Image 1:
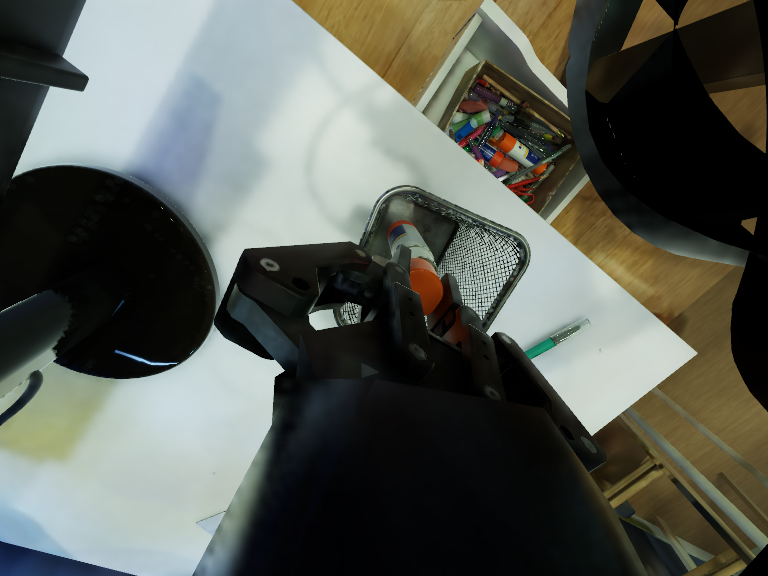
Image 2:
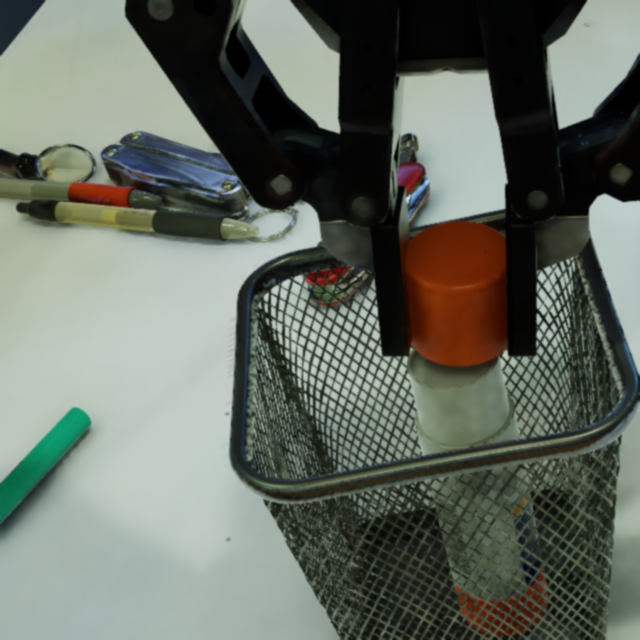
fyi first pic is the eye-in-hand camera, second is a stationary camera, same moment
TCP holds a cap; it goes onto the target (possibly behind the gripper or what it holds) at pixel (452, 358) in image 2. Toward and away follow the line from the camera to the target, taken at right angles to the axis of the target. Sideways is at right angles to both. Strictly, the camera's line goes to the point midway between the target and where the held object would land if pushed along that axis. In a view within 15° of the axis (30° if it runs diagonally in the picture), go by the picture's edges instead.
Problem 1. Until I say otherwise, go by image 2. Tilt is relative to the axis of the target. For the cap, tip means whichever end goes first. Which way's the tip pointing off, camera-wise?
Away from the camera.

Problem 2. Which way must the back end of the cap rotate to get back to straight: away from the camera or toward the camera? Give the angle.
Away from the camera, 4.1°

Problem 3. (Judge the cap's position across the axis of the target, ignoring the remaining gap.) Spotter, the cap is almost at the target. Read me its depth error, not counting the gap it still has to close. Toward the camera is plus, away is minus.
-2.2 mm

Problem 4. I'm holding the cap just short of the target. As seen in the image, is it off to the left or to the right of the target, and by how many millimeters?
To the right, 3.8 mm

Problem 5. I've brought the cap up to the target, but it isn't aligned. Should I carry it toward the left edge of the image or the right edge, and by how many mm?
The left edge, 3.8 mm

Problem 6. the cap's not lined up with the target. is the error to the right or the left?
to the right

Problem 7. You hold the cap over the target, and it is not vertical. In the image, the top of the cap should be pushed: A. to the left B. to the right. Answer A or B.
A

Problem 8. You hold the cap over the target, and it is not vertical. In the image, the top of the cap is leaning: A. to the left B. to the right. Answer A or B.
B

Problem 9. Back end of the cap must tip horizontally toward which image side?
Left
